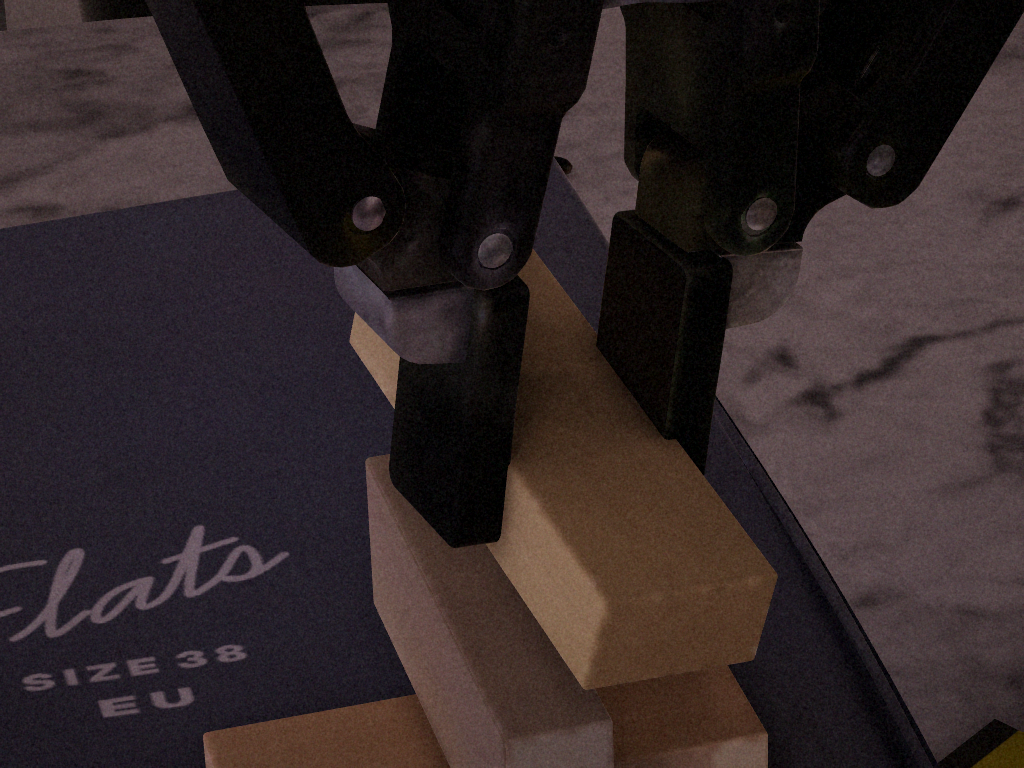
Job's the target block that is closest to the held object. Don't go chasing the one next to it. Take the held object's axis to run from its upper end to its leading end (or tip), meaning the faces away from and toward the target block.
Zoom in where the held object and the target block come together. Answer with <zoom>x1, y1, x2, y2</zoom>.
<zoom>180, 168, 780, 768</zoom>
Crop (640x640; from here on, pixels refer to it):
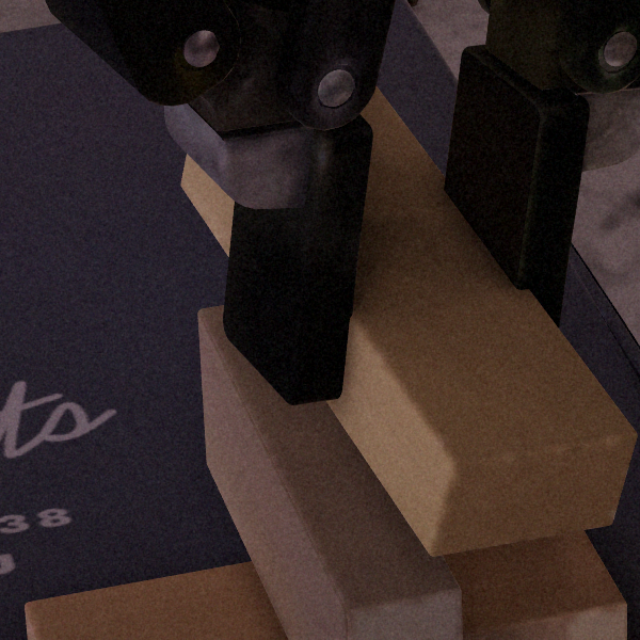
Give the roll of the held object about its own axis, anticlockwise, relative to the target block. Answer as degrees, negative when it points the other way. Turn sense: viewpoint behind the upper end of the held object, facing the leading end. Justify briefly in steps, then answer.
Across its leading end, its midline runs from (297, 363) to (475, 336)
Matched to the target block, that would run from (291, 352) to (482, 347)
So it's rolled about 10° anticlockwise
Answer: 10
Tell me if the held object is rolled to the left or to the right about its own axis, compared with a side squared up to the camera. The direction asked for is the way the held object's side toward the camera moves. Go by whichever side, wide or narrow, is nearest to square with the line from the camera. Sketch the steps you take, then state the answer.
Across its leading end, its midline runs from (297, 363) to (475, 336)
Square to the camera, that would run from (290, 326) to (485, 373)
So it's rolled about 34° to the right
Answer: right
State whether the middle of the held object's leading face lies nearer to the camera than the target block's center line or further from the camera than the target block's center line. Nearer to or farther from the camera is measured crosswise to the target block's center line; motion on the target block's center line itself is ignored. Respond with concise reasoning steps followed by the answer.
Leading end at (387, 350), target block at (321, 439)
Gap along the axis ≈ 14.4 mm
Pushed straight on, it lands at (391, 446)
Its miss has a component of 9.7 px nearer to the camera
Scale that way ≈ 4.23 px/mm
Offset = 9.7 / 4.23 = 2.3 mm
Answer: nearer
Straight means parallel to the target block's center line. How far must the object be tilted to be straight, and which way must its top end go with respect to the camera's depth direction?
7 degrees, top end away from the camera
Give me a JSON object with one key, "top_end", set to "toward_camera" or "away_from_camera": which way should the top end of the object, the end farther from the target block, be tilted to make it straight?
{"top_end": "away_from_camera"}
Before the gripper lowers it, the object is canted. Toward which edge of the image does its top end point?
Right
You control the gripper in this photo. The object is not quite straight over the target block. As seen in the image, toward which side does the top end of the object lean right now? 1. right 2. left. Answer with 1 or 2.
1
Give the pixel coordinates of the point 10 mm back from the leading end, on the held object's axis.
(402, 287)
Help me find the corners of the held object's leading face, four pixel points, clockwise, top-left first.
(178, 186), (350, 164), (614, 527), (430, 559)
